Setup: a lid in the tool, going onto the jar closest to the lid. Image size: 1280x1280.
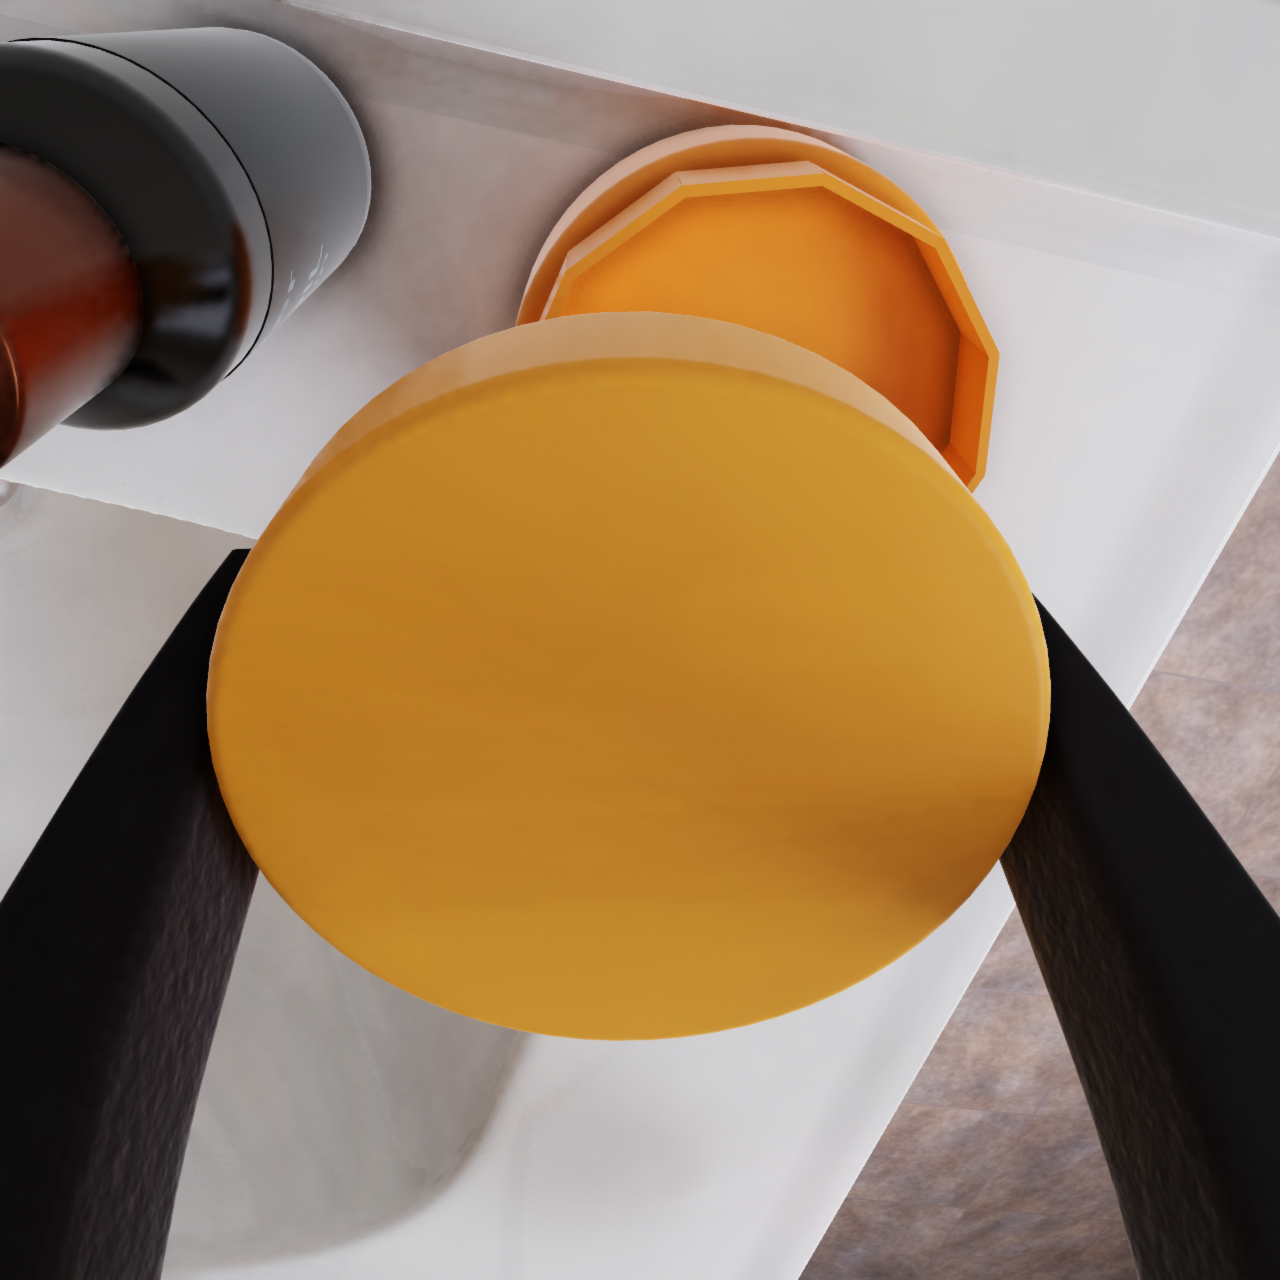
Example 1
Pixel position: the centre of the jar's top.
x=756, y=436

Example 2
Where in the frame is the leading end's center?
x=629, y=678

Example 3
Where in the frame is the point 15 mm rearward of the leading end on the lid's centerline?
x=632, y=770

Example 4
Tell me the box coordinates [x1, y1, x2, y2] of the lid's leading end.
[262, 309, 993, 930]

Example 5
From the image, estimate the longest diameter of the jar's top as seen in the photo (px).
493 px

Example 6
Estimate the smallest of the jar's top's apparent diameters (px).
450 px

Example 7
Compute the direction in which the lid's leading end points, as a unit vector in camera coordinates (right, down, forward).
[-0.03, -0.52, 0.85]

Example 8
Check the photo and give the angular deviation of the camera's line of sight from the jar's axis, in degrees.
22°

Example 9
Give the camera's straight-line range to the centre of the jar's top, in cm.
14.1 cm

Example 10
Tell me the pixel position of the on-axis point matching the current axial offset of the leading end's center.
x=820, y=602

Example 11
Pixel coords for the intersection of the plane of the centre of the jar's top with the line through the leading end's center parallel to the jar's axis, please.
x=621, y=495

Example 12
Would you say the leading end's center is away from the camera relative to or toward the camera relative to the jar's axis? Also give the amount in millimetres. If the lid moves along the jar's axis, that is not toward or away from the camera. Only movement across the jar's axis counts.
Away, 4.4 mm

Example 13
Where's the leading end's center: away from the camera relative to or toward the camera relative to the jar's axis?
Away

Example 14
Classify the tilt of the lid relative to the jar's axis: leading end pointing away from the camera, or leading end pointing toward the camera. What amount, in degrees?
Away, 1°
